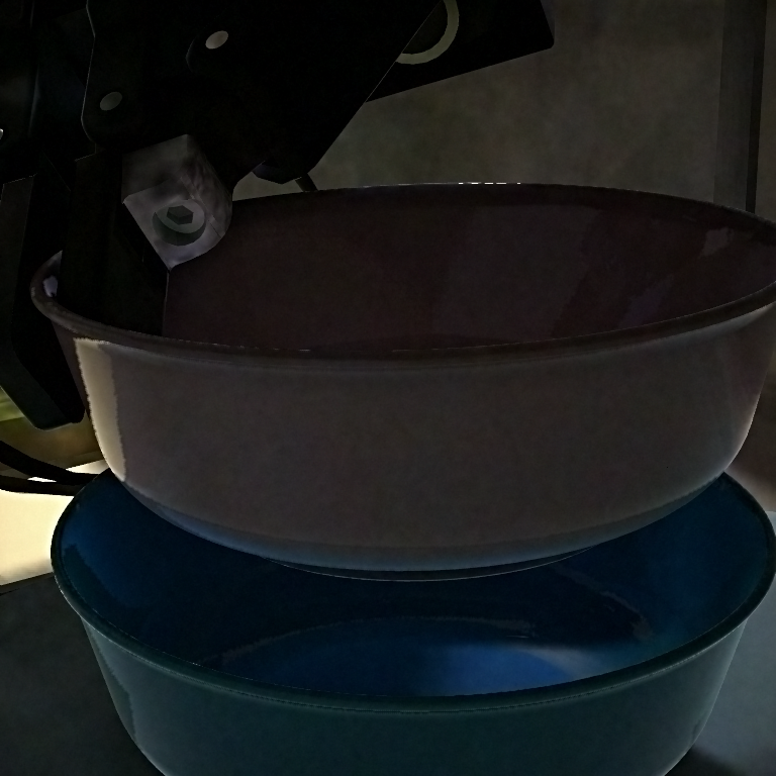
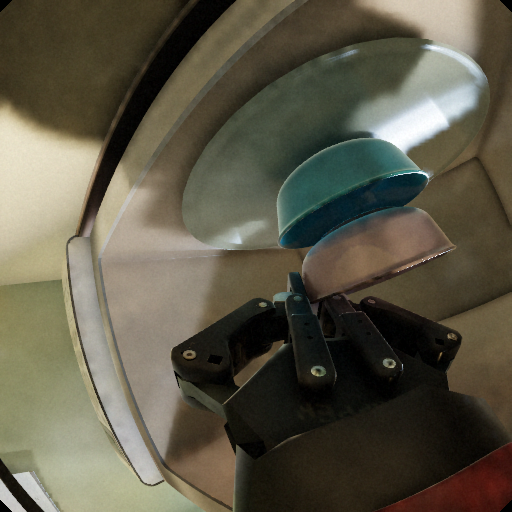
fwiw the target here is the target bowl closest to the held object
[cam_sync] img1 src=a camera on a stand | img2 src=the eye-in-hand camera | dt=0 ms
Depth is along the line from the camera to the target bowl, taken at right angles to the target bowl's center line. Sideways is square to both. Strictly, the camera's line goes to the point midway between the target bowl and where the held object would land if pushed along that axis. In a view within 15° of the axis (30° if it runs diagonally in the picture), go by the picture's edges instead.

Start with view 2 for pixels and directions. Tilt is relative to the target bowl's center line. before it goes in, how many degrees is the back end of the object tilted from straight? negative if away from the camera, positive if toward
+5°

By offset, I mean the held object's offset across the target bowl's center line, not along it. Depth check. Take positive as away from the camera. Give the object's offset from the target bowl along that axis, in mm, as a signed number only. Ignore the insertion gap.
+8.6

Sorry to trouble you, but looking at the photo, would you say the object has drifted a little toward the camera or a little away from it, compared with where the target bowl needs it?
away

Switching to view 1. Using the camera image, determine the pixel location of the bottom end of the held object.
(427, 505)

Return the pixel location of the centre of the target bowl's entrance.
(412, 525)

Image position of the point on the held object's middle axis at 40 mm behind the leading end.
(418, 256)

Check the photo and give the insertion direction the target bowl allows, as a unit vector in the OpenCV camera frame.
[0.00, 0.94, 0.35]

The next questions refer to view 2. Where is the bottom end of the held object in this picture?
(360, 228)

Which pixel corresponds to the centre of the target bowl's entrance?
(356, 216)

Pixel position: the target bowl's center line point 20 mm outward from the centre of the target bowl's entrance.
(367, 243)

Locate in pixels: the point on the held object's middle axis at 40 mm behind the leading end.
(380, 280)

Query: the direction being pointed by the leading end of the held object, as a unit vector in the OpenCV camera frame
[-0.27, -0.92, 0.28]

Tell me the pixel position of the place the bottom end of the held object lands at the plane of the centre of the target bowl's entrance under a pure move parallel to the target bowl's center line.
(356, 219)

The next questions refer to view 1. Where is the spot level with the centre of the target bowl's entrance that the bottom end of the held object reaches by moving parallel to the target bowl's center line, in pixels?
(427, 546)

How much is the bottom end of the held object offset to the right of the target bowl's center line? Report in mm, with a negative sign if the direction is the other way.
2.4

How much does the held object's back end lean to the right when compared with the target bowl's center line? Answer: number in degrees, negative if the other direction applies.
-2
